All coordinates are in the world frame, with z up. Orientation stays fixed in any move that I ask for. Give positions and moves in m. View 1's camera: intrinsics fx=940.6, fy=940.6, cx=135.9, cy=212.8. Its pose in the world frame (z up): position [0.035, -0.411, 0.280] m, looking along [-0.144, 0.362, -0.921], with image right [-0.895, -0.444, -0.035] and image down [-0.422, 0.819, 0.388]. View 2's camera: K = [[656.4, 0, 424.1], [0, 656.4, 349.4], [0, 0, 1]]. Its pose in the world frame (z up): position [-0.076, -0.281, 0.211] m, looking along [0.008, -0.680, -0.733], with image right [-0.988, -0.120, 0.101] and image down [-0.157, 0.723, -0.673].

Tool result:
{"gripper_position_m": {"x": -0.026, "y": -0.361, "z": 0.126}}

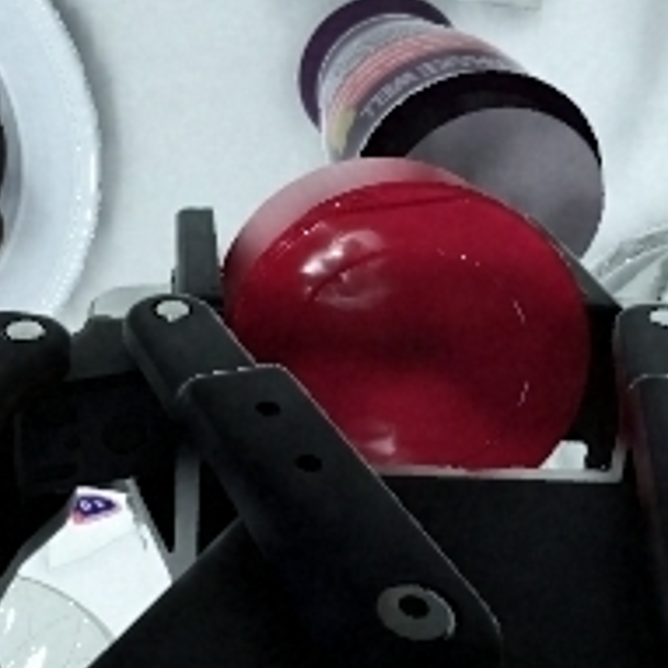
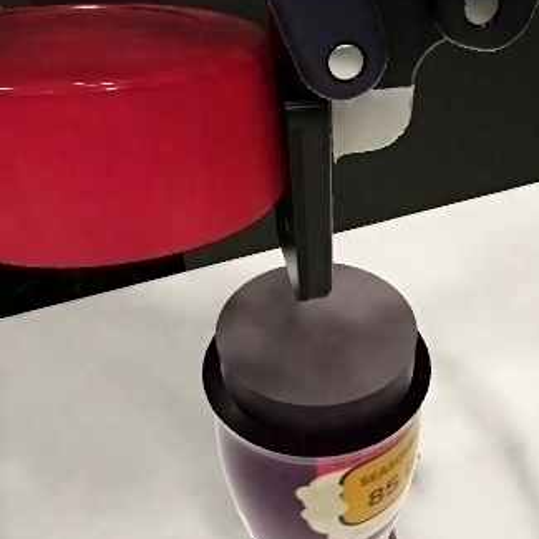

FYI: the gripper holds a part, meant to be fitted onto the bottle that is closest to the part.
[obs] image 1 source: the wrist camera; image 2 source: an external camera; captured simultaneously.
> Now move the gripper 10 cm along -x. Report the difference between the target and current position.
{"x": -0.100, "y": 0.000, "z": 0.000}
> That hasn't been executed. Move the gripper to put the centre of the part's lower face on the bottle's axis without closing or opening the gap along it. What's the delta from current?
{"x": -0.027, "y": -0.015, "z": 0.000}
